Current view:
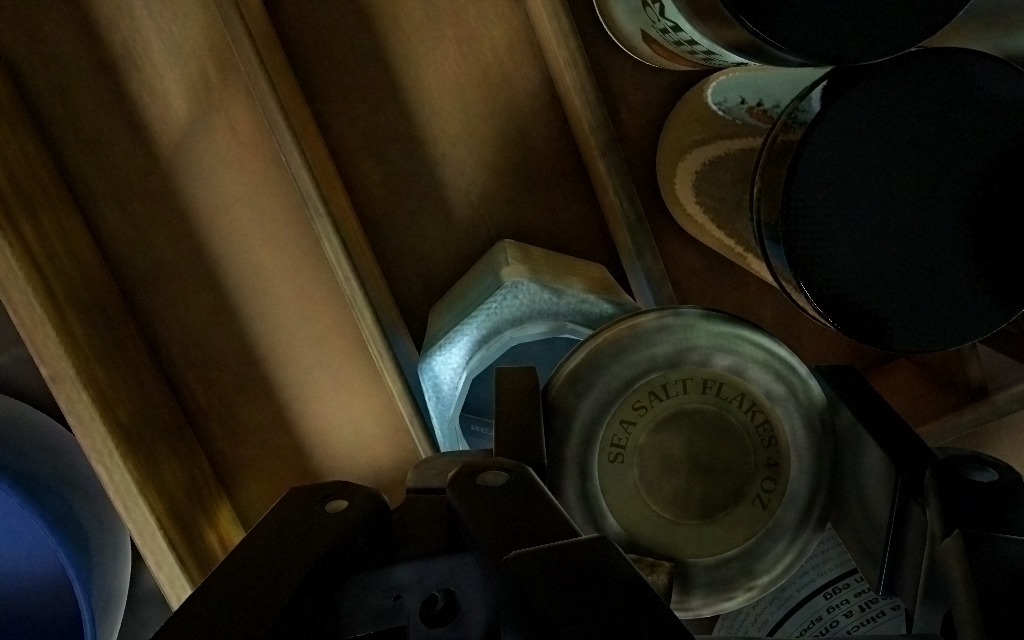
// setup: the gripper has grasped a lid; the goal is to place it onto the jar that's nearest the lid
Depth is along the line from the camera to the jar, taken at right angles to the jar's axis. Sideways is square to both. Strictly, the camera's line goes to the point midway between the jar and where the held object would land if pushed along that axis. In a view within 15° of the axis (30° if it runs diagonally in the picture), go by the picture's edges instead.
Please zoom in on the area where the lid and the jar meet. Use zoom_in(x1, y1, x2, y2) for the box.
zoom_in(300, 20, 920, 640)
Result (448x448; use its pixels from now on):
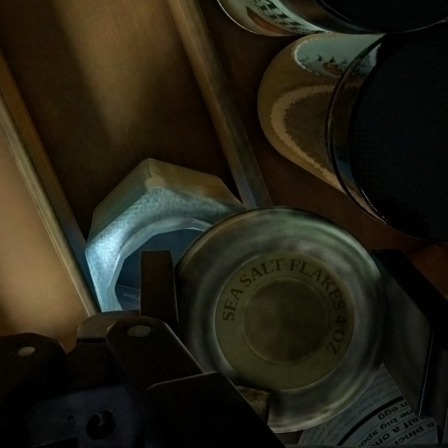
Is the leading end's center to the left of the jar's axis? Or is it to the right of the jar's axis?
Right
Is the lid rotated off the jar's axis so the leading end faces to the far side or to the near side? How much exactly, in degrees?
9° to the far side
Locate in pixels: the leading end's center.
(273, 316)
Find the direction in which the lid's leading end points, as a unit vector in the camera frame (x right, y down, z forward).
[-0.04, -0.08, 1.00]
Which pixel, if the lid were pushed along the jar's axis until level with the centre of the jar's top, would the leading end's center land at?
(246, 273)
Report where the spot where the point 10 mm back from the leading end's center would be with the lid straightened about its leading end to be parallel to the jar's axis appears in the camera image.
(284, 334)
